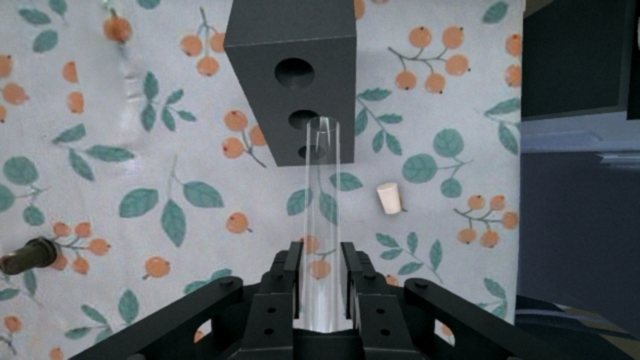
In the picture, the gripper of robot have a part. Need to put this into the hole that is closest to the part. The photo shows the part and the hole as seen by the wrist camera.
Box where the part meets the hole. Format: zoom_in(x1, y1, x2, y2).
zoom_in(200, 40, 400, 240)
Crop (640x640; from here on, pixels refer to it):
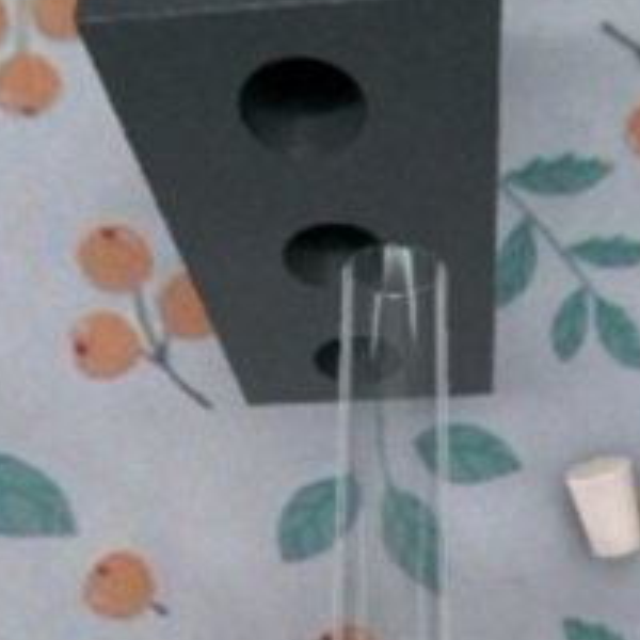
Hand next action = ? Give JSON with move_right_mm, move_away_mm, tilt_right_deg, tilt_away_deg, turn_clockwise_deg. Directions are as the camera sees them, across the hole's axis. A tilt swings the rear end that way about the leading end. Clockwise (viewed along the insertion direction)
{"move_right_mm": -11.5, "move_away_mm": 2.1, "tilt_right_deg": 0, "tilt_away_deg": -9, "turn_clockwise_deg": 0}
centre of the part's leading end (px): [394, 271]
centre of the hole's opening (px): [335, 258]
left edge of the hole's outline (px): [282, 257]
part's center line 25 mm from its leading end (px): [393, 392]
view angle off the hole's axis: 51.1 degrees
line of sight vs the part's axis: 61.3 degrees
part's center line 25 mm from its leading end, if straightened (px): [395, 382]
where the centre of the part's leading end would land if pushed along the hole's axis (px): [394, 252]
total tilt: 9.5 degrees
